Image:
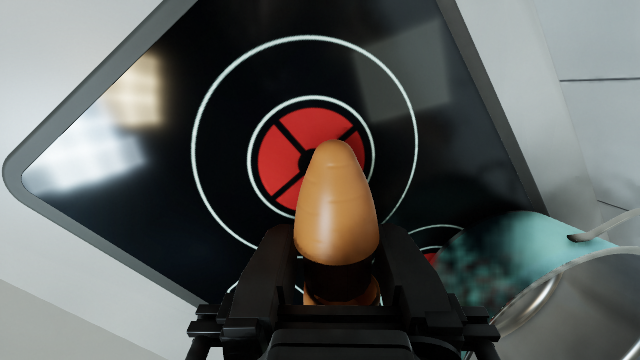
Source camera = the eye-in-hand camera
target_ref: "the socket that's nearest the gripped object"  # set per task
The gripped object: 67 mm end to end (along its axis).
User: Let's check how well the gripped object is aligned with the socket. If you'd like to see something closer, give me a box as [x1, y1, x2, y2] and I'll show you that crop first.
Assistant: [190, 50, 500, 360]
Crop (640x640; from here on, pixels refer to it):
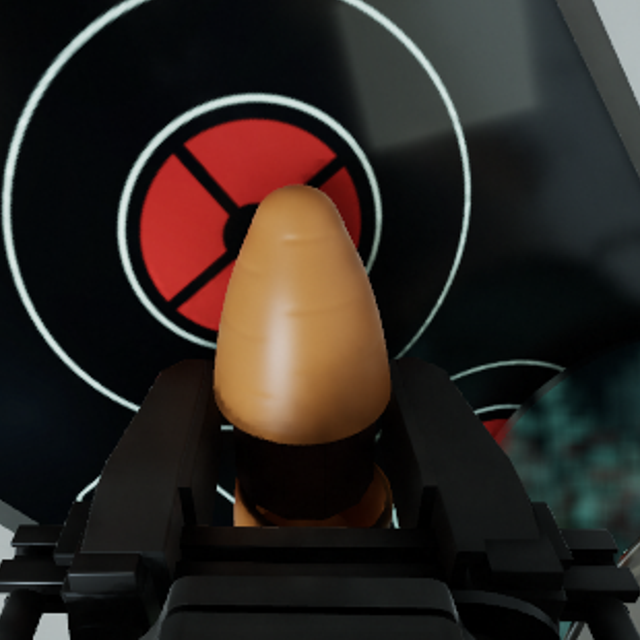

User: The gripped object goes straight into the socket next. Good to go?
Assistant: Not yet. Tilt the gripped object's rear end 6° right and 5° away from the camera, pivoting on its leading end. Shift the gripped object 0.27 cm right and 0.05 cm away from the camera. Then guide it straight in.

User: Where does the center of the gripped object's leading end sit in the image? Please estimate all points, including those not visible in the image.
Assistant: [304, 465]

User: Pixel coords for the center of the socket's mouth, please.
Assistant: [314, 482]

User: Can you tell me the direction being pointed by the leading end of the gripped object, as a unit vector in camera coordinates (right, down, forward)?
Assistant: [0.05, 0.93, 0.38]

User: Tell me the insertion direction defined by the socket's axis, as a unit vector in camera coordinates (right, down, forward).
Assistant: [-0.08, 0.95, 0.32]

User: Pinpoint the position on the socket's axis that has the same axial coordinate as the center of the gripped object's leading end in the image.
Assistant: [316, 466]

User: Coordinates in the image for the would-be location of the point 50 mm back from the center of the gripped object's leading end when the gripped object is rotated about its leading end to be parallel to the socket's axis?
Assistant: [328, 263]

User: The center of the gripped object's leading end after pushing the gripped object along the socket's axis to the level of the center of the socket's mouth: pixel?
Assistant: [302, 481]

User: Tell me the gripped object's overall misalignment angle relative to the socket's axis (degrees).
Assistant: 8°
